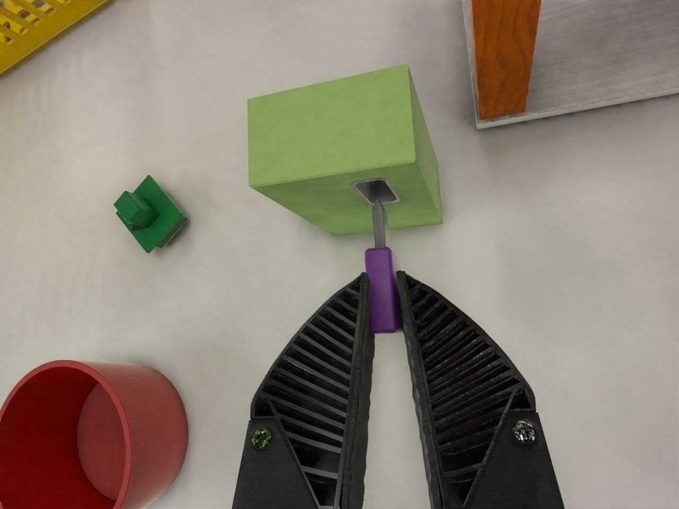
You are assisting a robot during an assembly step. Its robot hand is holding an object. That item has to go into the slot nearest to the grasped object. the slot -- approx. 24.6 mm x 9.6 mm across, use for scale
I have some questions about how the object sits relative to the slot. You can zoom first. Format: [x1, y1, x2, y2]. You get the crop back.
[270, 130, 480, 340]
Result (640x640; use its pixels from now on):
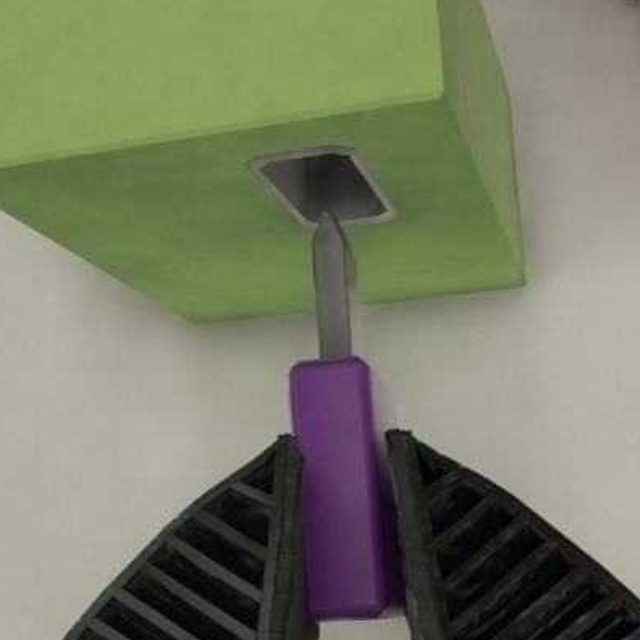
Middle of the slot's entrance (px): [326, 191]

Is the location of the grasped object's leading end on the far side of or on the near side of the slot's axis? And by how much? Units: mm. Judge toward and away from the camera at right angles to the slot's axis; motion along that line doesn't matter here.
5.6 mm to the far side

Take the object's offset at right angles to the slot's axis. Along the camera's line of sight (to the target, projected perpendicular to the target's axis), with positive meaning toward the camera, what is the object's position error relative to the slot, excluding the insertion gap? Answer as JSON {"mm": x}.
{"mm": -5.6}
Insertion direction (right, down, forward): [-0.05, -0.98, 0.17]

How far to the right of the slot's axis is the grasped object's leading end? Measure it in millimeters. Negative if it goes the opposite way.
+0.3

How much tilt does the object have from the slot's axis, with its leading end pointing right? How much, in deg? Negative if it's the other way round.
0
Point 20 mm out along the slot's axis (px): [338, 370]

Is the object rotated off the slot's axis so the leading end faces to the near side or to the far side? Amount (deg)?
0 degrees
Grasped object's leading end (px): [331, 218]
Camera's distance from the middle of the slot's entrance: 15.6 cm

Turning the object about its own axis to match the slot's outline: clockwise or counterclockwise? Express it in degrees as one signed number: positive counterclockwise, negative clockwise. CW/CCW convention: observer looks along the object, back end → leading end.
+3

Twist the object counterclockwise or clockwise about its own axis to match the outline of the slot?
Counterclockwise

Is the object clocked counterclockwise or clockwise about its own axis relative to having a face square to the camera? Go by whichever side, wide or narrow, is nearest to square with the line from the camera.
Counterclockwise
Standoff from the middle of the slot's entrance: 1.6 mm
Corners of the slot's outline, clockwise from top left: [254, 164], [345, 150], [390, 214], [310, 225]
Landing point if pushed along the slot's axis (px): [330, 205]

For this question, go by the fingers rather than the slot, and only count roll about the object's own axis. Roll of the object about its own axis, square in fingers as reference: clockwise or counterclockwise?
Counterclockwise
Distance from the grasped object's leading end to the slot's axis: 5.6 mm
